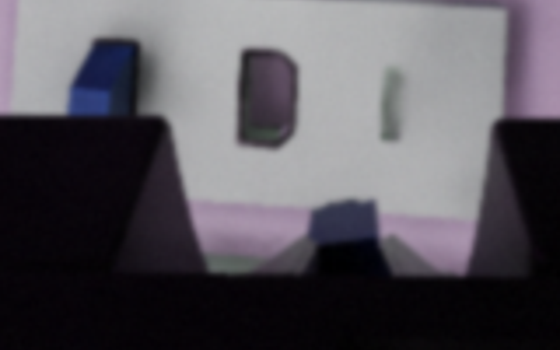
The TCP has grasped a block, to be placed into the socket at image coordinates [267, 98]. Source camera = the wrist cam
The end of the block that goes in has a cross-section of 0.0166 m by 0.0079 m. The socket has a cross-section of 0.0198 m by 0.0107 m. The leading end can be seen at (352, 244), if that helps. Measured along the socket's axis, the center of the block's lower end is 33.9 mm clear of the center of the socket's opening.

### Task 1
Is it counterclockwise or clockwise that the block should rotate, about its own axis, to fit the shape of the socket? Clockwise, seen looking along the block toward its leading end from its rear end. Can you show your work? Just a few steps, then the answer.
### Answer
Across its leading end, its midline runs from (332, 247) to (372, 241)
Matched to the socket, that would run from (332, 243) to (373, 246)
So it's rolled about 11° counterclockwise
So: Clockwise
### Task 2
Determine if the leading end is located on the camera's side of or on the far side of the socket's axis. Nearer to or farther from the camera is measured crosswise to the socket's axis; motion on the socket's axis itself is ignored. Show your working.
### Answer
Leading end at (352, 244), socket at (267, 98)
Gap along the axis ≈ 33.9 mm
Pushed straight in, it lands at (353, 176)
Its miss has a component of 59.7 px away from the camera
Scale that way ≈ 4.32 px/mm
Offset = 59.7 / 4.32 = 13.8 mm
So: Far side
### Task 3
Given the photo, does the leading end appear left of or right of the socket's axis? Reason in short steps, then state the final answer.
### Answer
Leading end at (352, 244), socket at (267, 98)
Gap along the axis ≈ 33.9 mm
Pushed straight in, it lands at (353, 176)
Its miss has a component of 98.4 px right
Scale that way ≈ 4.28 px/mm
Offset = 98.4 / 4.28 = 23.0 mm
So: Right
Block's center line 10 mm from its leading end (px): (352, 266)
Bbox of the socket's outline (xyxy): [243, 55, 291, 141]
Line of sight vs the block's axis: 21 degrees
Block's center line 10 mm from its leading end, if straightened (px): (352, 270)
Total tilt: 4 degrees
